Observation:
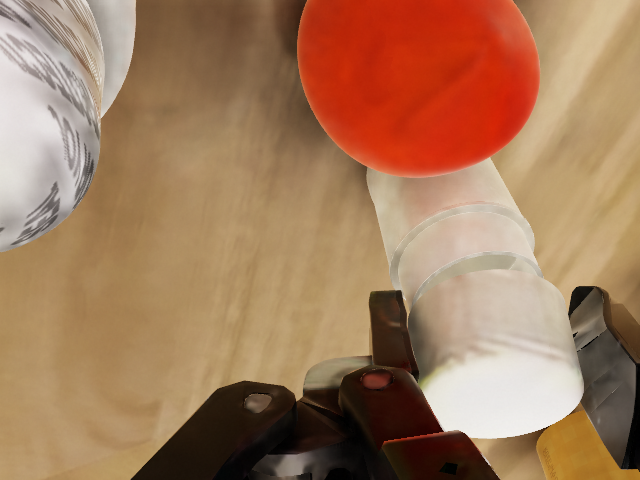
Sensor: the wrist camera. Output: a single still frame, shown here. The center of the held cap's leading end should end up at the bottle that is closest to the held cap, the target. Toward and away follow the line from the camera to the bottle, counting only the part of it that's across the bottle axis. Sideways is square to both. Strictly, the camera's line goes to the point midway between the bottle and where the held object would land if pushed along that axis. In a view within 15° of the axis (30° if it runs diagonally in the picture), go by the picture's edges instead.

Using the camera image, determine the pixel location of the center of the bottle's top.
(477, 301)
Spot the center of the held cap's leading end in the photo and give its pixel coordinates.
(485, 318)
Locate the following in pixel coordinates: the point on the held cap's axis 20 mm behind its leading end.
(500, 403)
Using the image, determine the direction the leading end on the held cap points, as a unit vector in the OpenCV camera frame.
[0.00, -0.75, 0.66]
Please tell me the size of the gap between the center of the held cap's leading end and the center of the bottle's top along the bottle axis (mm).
5.3 mm
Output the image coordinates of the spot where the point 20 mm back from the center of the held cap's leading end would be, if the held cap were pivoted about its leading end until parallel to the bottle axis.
(515, 397)
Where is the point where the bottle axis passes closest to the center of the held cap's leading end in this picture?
(484, 319)
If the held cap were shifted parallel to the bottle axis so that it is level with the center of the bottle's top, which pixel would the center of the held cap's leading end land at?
(478, 299)
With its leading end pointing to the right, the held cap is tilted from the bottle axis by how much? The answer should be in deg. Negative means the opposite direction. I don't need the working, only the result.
+9
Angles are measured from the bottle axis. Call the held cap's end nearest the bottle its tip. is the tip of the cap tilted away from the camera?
no
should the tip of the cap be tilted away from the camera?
yes
